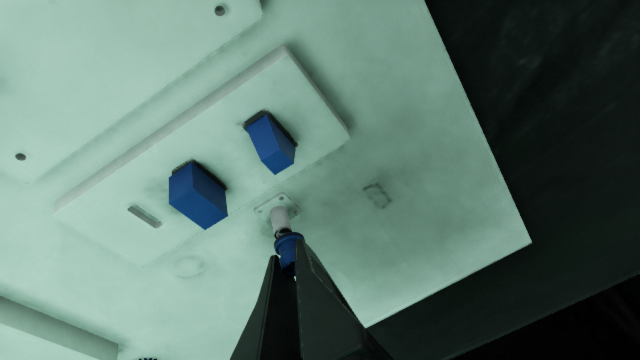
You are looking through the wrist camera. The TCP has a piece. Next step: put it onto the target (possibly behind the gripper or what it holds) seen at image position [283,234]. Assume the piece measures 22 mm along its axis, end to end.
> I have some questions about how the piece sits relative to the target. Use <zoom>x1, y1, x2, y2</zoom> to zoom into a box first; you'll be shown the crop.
<zoom>240, 180, 340, 280</zoom>
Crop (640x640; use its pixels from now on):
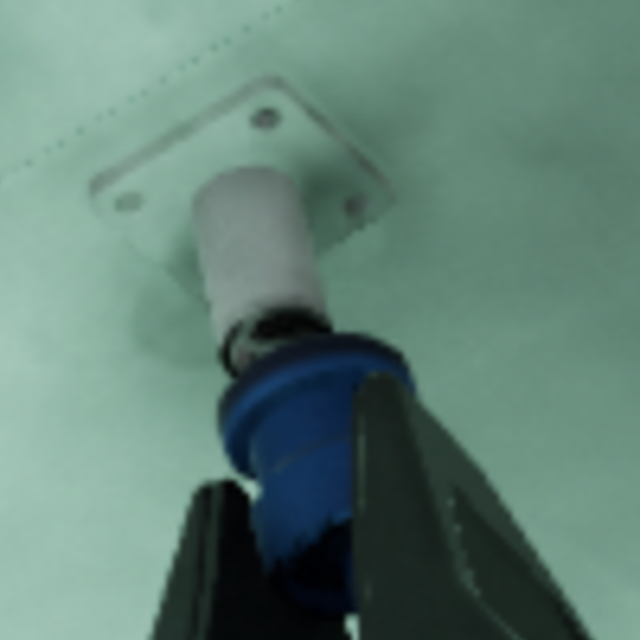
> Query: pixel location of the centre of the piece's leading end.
(312, 393)
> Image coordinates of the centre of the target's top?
(278, 351)
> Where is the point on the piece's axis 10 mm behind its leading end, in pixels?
(347, 506)
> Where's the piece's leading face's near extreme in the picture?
(299, 334)
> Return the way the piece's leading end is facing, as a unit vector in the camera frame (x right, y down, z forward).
[-0.28, -0.70, 0.66]
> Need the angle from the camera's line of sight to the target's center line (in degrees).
50 degrees
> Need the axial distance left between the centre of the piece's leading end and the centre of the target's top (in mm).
3 mm
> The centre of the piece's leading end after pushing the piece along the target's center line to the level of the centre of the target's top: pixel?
(304, 359)
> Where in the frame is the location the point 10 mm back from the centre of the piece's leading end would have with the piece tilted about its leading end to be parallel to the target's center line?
(337, 502)
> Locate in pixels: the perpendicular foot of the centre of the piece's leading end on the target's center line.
(285, 384)
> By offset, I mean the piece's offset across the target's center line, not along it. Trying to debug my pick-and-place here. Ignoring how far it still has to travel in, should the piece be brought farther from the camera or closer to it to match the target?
Closer
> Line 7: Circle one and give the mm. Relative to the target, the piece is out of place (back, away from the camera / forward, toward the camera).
Back, away from the camera, 2 mm
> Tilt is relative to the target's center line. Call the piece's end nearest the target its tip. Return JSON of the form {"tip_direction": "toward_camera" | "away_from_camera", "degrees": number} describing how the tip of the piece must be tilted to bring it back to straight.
{"tip_direction": "away_from_camera", "degrees": 4}
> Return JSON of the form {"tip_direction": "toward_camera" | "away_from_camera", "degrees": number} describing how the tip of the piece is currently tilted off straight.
{"tip_direction": "toward_camera", "degrees": 4}
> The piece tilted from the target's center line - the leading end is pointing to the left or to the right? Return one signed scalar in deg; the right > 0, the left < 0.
-3
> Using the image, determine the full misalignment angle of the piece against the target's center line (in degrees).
5 degrees
